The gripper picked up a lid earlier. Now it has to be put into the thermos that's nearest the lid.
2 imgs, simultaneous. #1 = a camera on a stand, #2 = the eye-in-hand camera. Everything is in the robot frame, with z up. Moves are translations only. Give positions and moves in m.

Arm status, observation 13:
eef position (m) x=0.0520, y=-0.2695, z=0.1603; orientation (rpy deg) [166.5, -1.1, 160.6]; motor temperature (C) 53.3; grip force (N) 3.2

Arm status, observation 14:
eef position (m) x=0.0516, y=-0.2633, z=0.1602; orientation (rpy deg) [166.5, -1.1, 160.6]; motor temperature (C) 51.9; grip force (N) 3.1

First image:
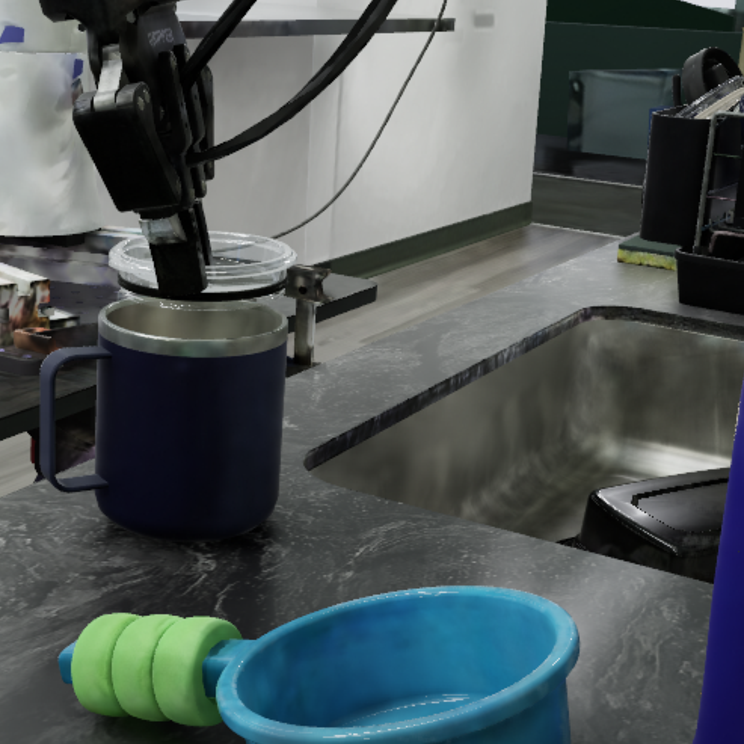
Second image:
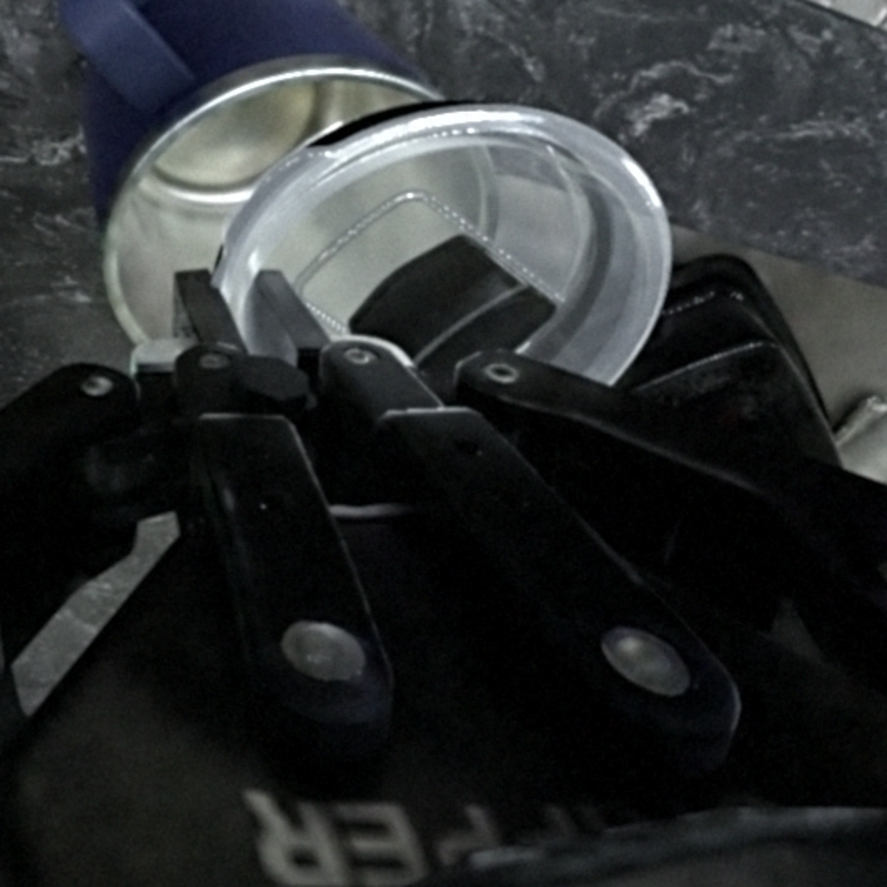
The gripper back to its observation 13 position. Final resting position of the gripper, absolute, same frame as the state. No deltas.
x=0.0520, y=-0.2695, z=0.1603
